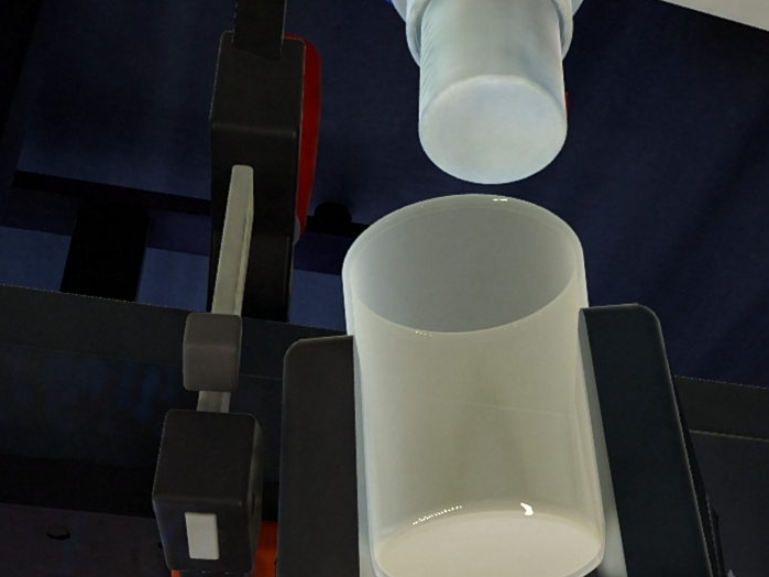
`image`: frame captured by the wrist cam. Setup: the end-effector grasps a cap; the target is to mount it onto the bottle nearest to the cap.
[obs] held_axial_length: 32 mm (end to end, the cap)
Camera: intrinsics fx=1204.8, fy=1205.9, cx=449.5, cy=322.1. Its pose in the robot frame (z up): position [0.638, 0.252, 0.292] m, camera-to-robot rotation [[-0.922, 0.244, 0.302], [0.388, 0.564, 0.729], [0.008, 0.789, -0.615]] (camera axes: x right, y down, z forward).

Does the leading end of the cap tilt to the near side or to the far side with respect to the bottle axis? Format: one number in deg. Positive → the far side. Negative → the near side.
-5
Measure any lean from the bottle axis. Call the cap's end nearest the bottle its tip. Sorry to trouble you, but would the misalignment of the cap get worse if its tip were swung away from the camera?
No
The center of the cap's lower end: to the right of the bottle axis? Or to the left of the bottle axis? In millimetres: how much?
Left, 4 mm
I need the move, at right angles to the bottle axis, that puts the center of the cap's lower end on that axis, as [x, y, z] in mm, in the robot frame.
[-2.2, 4.6, 0.0]
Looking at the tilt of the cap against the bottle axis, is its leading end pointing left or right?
Left
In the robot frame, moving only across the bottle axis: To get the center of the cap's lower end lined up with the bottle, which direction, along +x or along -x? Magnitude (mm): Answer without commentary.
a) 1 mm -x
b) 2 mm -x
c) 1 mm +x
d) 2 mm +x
b
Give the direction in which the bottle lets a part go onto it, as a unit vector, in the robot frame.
[0.00, 0.00, -1.00]
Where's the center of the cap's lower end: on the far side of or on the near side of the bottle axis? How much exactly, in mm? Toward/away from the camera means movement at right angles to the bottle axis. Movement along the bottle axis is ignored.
Near side, 4 mm
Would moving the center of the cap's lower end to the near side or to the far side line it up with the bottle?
Far side
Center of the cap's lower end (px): (463, 270)
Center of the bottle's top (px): (493, 134)
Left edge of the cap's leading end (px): (343, 279)
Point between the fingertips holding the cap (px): (474, 389)
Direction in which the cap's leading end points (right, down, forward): [-0.07, -0.83, 0.55]
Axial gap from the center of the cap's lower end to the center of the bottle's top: 23 mm
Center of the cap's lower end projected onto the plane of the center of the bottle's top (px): (460, 113)
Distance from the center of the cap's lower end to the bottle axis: 5 mm
